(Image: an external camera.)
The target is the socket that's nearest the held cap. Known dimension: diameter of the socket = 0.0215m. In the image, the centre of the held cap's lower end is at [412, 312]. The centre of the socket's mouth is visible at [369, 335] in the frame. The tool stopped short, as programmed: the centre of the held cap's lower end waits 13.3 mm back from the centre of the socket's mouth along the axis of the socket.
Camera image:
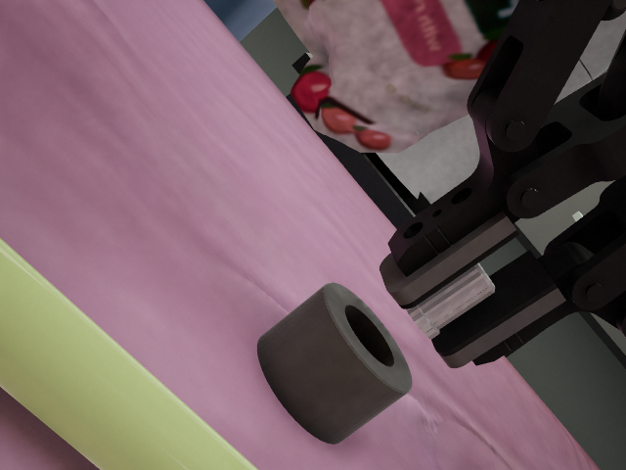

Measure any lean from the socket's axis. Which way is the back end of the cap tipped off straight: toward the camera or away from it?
The back end is tipped away from the camera.

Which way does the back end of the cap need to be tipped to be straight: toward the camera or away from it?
The back end needs to be tipped toward the camera.

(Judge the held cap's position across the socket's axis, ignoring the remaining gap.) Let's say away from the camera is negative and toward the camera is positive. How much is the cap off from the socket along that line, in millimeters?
-3.4 mm

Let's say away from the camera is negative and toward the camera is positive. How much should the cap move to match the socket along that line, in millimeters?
+3.4 mm

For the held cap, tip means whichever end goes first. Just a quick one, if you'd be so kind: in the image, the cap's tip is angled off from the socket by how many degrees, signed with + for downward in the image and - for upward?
-3°

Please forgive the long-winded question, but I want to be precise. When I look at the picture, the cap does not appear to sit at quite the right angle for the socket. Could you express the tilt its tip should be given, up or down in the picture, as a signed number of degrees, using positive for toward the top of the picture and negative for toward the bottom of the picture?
-3°

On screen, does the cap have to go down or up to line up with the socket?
Up

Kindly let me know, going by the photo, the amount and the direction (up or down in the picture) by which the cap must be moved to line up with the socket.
Up, 2.2 mm

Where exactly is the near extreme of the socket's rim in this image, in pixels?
[360, 342]

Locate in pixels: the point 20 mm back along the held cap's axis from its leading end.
[470, 272]

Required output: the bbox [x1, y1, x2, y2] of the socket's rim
[344, 304, 394, 366]

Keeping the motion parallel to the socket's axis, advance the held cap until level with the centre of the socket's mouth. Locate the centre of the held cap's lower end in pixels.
[377, 339]

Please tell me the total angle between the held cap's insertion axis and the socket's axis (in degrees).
7 degrees
